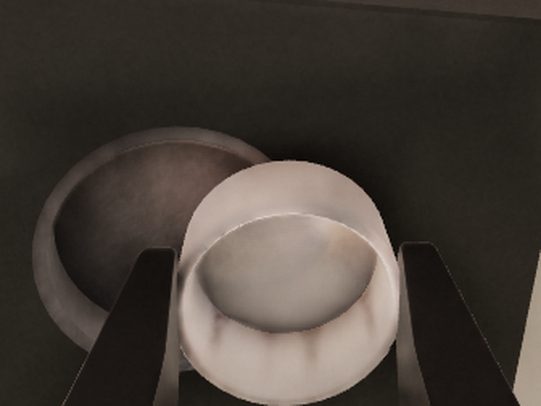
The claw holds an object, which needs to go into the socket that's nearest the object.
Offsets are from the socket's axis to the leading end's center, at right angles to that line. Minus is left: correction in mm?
-14.7 mm
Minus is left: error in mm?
14.7 mm
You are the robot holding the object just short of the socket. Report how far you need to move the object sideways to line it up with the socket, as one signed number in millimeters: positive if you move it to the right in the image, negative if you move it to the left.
-14.7 mm
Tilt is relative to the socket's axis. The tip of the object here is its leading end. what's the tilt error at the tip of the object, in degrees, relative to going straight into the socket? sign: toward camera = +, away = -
+2°
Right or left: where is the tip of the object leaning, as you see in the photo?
right
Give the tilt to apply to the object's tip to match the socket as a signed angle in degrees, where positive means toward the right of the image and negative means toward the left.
-6°
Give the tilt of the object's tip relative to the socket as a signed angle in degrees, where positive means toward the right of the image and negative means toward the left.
+6°
